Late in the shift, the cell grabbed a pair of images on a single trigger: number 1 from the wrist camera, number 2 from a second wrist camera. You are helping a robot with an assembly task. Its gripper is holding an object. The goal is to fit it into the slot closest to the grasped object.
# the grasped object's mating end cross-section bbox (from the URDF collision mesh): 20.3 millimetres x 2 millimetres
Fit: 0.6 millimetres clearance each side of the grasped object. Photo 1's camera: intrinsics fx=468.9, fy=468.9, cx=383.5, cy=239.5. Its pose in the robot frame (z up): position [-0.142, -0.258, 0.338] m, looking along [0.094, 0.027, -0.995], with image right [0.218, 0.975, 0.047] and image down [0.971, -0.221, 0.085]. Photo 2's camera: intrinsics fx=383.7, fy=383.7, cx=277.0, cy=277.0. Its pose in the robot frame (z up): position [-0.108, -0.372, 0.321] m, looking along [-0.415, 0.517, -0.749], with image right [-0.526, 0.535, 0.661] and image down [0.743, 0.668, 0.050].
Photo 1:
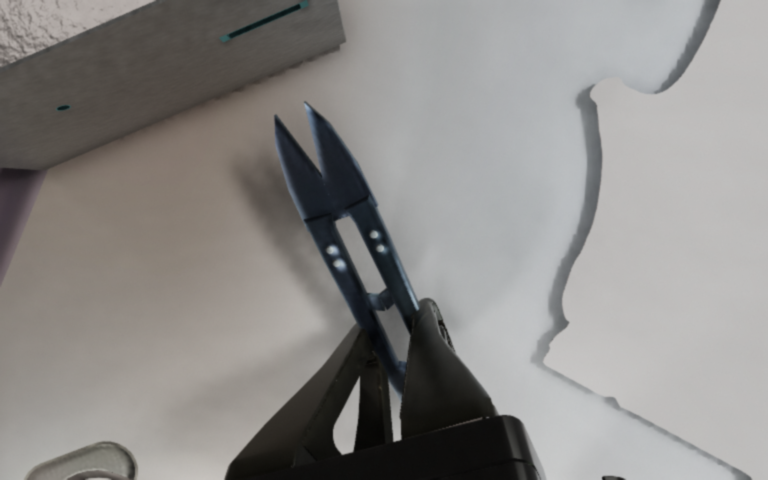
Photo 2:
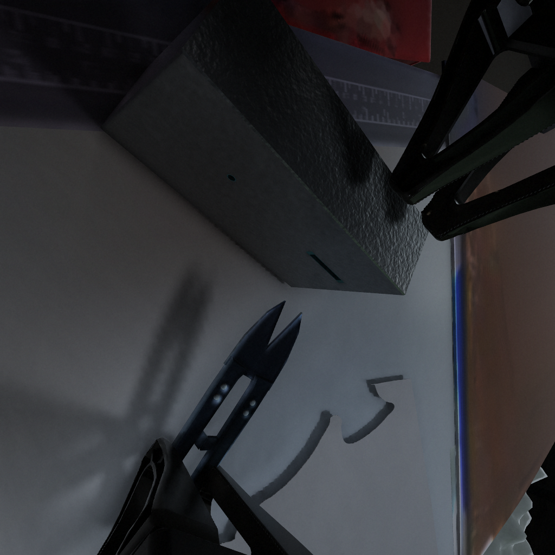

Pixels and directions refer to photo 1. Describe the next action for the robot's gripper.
Tilt the object's tail end 2.7° left and 14.1° to the near side, pivoting on its leading end. Roll it 13.3° clockwise, as seen from its tail end. Shift the object 3 mm right and 5 mm to the near side. Then guide it straight in.
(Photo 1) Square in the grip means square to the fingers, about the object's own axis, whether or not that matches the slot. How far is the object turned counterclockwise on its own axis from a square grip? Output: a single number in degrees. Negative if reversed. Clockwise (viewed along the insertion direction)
1.2
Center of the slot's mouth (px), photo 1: (264, 21)
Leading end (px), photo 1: (289, 107)
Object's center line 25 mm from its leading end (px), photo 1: (327, 185)
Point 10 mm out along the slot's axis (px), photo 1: (279, 56)
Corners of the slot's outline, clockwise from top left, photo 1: (226, 35), (299, 3), (301, 8), (230, 38)
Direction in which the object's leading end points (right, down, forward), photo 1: [-0.39, -0.86, -0.34]
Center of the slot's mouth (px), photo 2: (325, 267)
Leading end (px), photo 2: (293, 306)
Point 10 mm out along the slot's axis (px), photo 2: (317, 286)
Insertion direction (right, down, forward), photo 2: [0.43, -0.85, 0.32]
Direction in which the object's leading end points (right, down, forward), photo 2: [0.55, -0.83, 0.11]
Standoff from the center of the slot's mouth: 23 mm
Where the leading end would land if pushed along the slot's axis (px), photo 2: (313, 263)
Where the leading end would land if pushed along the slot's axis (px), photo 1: (257, 32)
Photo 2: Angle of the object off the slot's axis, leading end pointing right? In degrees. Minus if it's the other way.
8.2
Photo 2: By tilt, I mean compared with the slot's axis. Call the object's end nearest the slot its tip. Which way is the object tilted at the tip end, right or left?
Right
